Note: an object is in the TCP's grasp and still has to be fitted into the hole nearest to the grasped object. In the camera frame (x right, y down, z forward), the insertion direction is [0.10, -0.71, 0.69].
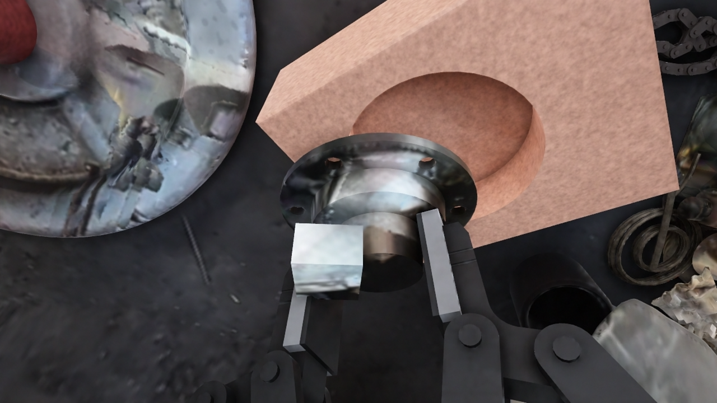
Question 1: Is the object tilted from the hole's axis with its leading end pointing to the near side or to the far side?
near side
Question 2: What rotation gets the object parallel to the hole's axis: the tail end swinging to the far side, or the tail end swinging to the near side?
near side
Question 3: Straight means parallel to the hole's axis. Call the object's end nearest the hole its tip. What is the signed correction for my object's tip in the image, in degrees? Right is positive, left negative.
4.7°
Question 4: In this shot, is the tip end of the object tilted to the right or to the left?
It's tilted to the left.
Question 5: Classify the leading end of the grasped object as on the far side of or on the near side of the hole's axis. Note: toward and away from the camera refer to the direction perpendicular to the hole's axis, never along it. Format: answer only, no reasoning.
far side
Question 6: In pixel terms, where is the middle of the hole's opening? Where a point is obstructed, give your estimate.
(441, 161)
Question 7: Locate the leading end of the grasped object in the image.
(377, 201)
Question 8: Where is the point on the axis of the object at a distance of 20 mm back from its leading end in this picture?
(378, 248)
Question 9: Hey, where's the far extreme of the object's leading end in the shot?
(381, 249)
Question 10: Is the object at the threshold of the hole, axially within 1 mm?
no
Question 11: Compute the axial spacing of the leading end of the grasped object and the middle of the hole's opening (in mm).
19
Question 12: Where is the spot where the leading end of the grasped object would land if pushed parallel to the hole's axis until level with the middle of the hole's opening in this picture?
(380, 168)
